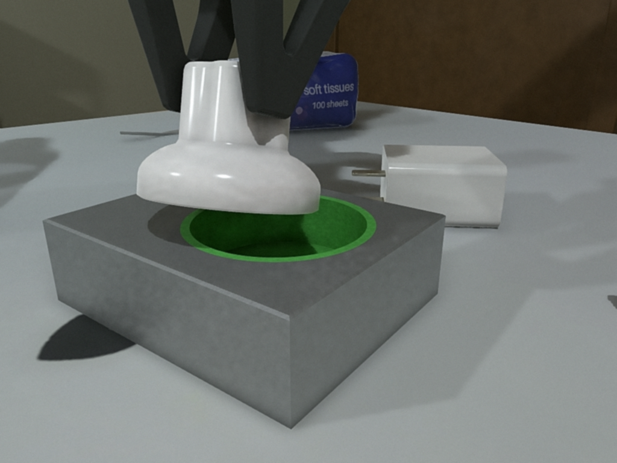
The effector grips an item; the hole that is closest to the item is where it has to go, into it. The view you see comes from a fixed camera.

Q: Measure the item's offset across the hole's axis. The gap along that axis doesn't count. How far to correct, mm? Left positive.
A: -13.9 mm
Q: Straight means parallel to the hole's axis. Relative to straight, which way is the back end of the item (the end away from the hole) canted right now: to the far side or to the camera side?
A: Far side
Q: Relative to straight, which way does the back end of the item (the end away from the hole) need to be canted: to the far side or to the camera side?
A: Camera side
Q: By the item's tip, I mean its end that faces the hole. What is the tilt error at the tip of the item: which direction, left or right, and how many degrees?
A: Left, 7°
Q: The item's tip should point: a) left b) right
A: b
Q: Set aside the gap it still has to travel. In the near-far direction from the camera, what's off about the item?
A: It's too near the camera.
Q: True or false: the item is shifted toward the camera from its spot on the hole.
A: True
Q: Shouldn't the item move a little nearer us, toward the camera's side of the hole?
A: No
